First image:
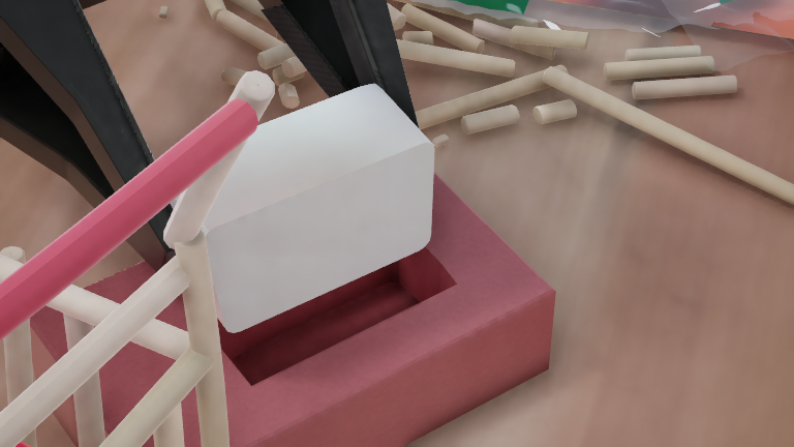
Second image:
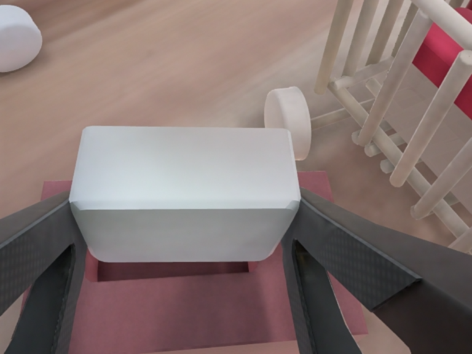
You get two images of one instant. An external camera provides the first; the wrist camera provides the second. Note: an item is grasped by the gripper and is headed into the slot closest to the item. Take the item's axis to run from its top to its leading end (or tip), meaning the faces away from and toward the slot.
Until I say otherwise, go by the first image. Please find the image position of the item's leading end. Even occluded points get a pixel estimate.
(301, 259)
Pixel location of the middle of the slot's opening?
(328, 298)
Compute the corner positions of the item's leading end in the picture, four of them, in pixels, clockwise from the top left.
(178, 267), (369, 189), (424, 252), (228, 336)
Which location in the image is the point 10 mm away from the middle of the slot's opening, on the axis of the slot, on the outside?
(327, 266)
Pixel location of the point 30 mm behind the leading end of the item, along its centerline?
(298, 154)
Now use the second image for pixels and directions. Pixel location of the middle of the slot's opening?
(171, 241)
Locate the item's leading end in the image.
(186, 227)
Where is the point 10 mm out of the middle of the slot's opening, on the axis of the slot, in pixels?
(170, 226)
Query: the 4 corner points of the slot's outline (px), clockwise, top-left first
(89, 211), (249, 204), (258, 271), (82, 282)
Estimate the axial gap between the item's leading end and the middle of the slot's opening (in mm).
12.8 mm
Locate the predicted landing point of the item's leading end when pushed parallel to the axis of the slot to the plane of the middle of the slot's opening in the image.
(187, 246)
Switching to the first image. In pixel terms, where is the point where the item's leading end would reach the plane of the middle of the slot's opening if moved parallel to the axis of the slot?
(303, 301)
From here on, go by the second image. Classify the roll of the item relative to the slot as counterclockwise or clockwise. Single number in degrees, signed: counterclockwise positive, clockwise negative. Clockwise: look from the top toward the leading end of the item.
-3
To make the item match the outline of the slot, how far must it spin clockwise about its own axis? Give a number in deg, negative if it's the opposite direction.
-3
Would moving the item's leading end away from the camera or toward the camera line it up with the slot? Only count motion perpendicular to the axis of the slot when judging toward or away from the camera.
Away
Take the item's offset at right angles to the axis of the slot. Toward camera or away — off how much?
2.4 mm toward the camera.
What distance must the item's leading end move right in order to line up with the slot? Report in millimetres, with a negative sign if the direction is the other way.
-4.7
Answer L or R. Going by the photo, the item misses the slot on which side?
R
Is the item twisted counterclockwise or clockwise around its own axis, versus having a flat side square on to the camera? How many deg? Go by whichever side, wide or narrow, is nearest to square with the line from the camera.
Clockwise, 3 deg
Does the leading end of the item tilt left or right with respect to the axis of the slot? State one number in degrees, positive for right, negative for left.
0
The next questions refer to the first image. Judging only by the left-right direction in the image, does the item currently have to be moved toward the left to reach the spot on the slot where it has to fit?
No
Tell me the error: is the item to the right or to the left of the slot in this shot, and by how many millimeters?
To the left, 5.3 millimeters
